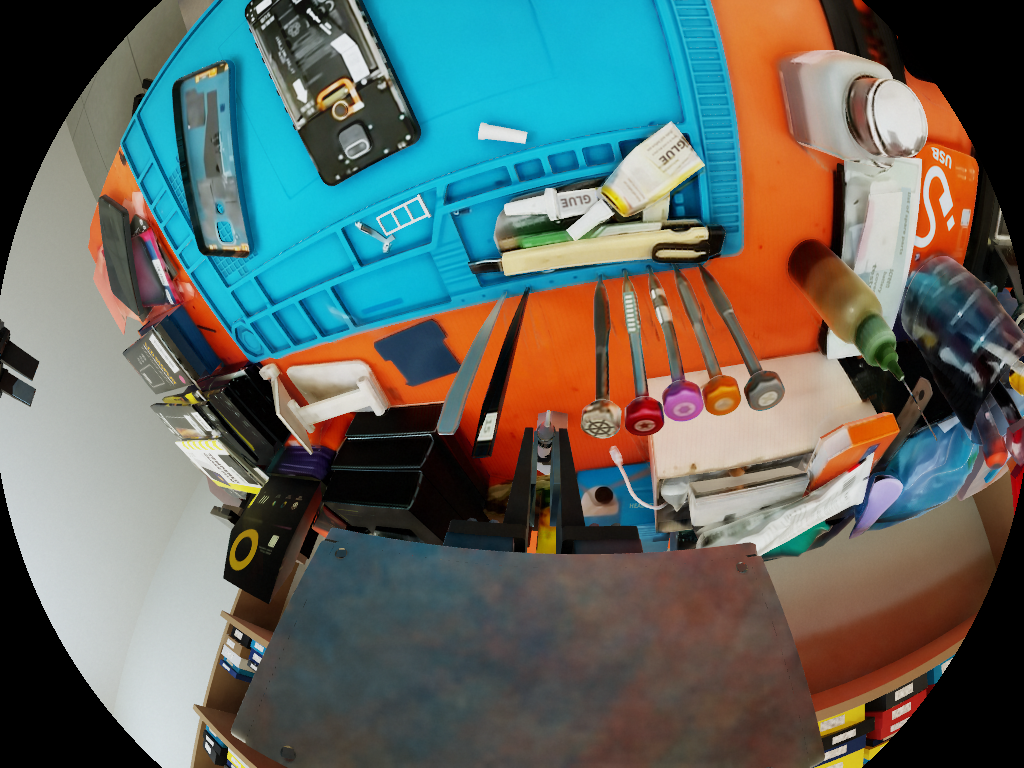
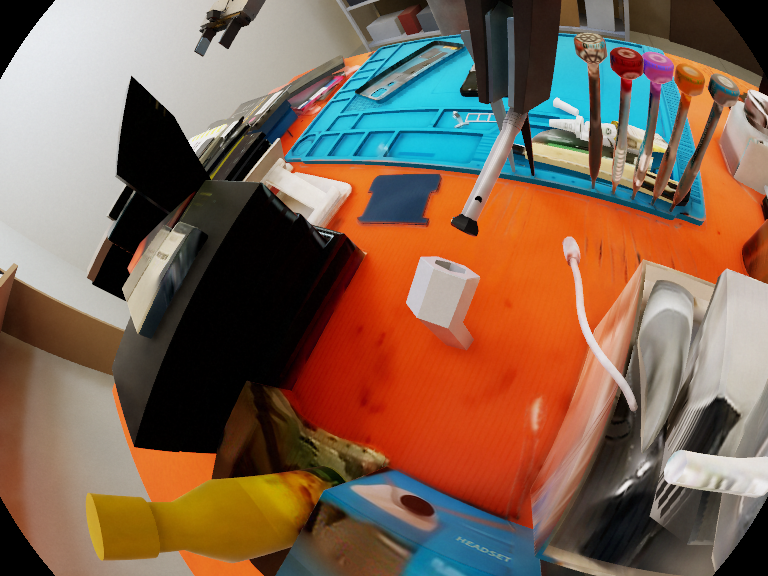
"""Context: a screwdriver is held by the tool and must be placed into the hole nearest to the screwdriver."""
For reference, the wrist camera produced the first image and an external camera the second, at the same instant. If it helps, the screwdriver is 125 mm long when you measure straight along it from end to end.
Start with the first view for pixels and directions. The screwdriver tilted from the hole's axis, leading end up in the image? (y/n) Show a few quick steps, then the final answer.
Leading end at [543, 453]
50 mm back along its center line: [544, 442]
If it were straight, that would be at [533, 448]
The difference has a component of 5.8 px up in the image
At about 1.74 px/mm, that's 5.8 / 1.74 = 3.3 mm
Its tail end leans asin(3.3 / 50) = 4° that way, so its leading end points down in the image
=> no
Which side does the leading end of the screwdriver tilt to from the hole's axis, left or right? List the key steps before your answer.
Leading end at [543, 453]
50 mm back along its center line: [544, 442]
If it were straight, that would be at [533, 448]
The difference has a component of 11.2 px right
At about 1.74 px/mm, that's 11.2 / 1.74 = 6.4 mm
Its tail end leans asin(6.4 / 50) = 7° that way, so its leading end points left
=> left
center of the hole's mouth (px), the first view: [546, 454]
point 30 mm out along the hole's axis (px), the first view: [542, 452]
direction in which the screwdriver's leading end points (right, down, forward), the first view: [0.07, 0.31, 0.95]
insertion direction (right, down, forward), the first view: [0.20, 0.24, 0.95]
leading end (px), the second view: [462, 230]
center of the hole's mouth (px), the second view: [450, 266]
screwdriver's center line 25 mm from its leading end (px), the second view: [485, 182]
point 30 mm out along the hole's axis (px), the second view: [470, 206]
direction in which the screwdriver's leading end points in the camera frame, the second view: [-0.39, 0.85, 0.36]
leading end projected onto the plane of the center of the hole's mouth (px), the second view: [450, 266]
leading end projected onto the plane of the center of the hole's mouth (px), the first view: [546, 454]
